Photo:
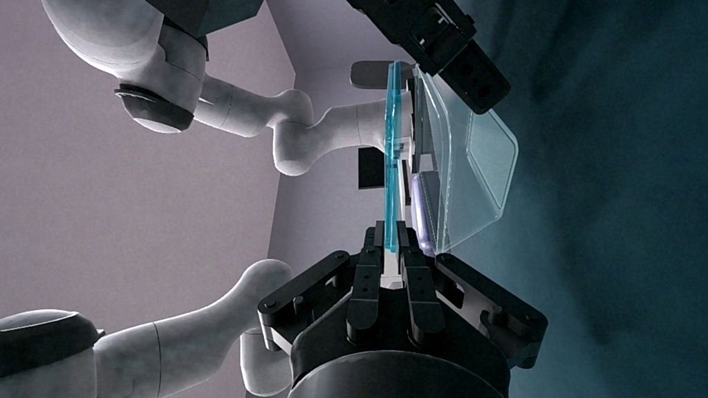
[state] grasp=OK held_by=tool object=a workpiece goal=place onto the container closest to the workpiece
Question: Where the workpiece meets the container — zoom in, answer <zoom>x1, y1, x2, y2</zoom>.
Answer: <zoom>280, 40, 600, 360</zoom>
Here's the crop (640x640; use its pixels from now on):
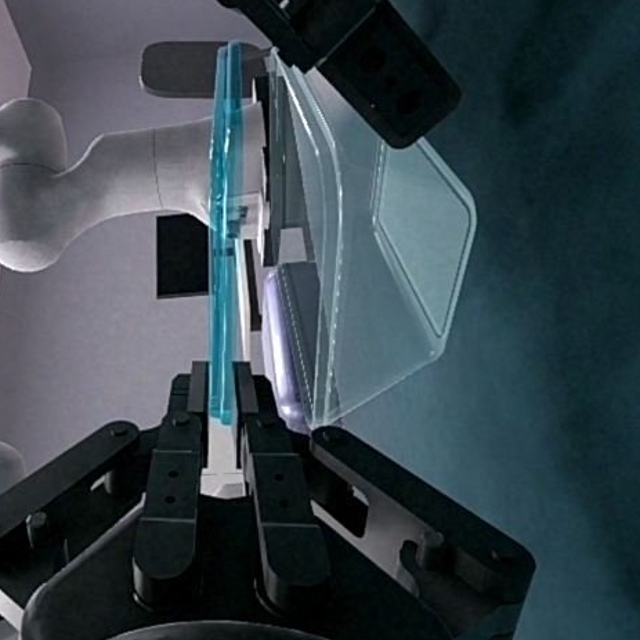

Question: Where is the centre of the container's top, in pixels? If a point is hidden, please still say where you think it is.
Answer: [289, 226]

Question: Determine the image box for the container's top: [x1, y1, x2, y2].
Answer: [269, 36, 329, 451]

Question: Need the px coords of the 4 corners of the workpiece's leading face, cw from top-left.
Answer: [238, 28], [244, 159], [231, 460], [231, 253]

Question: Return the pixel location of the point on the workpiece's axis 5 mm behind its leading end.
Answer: [223, 226]

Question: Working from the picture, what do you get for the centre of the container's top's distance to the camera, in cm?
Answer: 23.0 cm

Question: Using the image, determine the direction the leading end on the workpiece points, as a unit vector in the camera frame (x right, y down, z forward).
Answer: [0.99, 0.02, -0.14]

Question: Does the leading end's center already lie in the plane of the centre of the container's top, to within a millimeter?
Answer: no

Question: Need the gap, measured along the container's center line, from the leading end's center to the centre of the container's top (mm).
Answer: 21.3

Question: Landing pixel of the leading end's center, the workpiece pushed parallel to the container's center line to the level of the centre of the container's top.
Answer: [288, 221]

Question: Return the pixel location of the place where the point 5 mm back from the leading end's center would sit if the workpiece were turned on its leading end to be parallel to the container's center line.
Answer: [223, 227]

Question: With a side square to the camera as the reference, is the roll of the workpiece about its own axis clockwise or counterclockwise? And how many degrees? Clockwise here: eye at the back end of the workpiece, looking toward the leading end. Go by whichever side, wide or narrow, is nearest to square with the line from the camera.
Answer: 29° clockwise

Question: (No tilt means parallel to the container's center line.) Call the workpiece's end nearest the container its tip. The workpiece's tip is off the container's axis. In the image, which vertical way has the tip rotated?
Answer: Down

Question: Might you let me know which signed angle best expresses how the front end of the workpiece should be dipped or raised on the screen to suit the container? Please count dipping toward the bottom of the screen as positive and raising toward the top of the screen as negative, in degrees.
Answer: -6°

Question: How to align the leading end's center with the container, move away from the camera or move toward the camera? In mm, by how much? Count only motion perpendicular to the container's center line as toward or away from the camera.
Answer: Can't tell exactly from this view: probably between 9.0 mm toward and 11.0 mm away. A closer look or another angle would help.

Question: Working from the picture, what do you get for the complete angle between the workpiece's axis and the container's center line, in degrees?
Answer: 6
